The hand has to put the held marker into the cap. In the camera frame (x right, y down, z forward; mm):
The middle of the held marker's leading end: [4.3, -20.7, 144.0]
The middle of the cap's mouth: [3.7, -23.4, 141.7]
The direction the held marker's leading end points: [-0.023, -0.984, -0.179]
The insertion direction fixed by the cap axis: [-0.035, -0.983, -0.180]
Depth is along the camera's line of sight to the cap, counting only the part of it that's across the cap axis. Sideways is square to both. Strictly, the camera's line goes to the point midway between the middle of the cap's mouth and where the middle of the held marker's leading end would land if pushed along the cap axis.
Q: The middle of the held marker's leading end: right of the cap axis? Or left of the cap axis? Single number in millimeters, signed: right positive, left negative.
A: +0.4
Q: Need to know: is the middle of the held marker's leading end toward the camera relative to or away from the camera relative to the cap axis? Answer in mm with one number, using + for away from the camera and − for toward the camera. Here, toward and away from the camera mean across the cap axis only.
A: +1.8
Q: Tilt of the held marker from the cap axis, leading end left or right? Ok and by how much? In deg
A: 0.6° right
